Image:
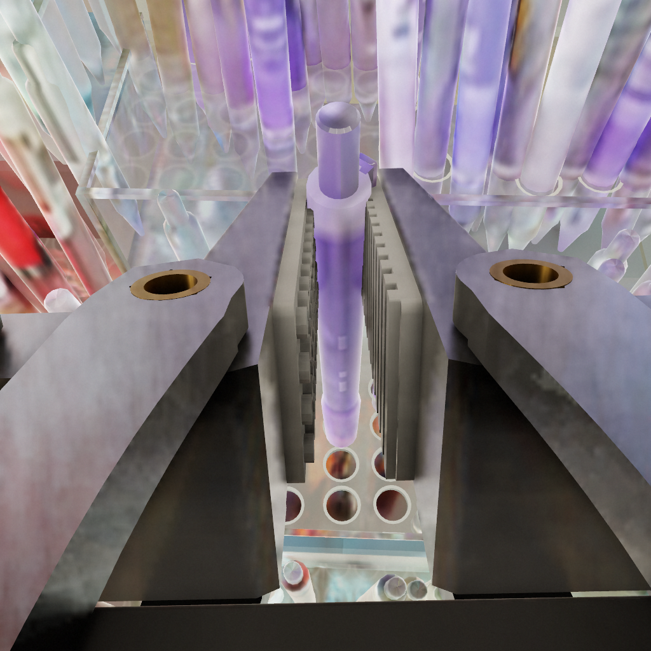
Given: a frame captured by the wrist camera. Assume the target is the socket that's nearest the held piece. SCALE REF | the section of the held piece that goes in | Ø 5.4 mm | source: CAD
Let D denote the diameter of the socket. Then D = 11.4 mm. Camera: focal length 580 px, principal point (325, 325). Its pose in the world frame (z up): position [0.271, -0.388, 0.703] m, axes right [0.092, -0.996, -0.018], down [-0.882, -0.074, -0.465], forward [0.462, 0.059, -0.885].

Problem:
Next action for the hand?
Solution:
It's lined up and straight, so slide it straight in.
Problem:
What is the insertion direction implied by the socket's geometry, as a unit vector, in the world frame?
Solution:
[0.00, 0.00, -1.00]
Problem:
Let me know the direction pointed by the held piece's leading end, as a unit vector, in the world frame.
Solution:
[-0.02, -0.01, -1.00]
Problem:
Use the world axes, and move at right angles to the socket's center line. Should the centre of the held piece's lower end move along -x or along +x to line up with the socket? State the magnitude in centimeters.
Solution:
0.15 cm -x
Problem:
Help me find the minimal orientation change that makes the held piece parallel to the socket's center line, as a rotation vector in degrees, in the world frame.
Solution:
[1, -1, 0]
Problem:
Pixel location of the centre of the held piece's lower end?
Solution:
(341, 446)
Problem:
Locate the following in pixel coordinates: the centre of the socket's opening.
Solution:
(341, 463)
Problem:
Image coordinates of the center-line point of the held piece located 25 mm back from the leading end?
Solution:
(341, 423)
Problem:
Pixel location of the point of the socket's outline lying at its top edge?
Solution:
(340, 448)
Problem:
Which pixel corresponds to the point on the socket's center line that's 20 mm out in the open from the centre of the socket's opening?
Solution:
(341, 449)
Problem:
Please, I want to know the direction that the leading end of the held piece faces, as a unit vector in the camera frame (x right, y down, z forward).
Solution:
[0.03, 0.48, 0.88]
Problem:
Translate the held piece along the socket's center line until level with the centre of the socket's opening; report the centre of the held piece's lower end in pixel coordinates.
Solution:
(341, 459)
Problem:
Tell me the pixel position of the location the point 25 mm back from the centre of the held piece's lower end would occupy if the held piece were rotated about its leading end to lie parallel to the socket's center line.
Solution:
(341, 424)
